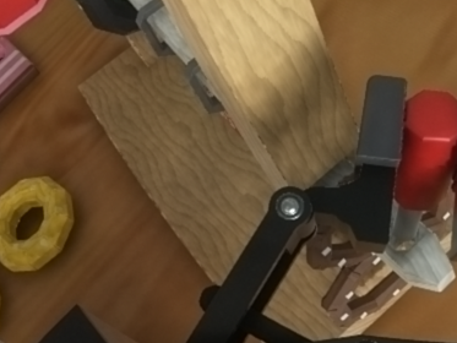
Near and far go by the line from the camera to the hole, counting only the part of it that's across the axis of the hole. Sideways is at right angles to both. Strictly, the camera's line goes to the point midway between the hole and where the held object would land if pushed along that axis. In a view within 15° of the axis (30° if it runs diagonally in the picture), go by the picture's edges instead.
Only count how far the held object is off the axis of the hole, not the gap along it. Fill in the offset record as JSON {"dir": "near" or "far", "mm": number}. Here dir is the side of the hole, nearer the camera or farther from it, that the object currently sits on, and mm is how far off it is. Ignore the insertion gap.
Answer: {"dir": "near", "mm": 1.2}
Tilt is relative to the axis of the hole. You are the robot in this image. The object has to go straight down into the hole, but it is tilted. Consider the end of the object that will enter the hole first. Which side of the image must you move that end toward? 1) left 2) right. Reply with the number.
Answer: 2
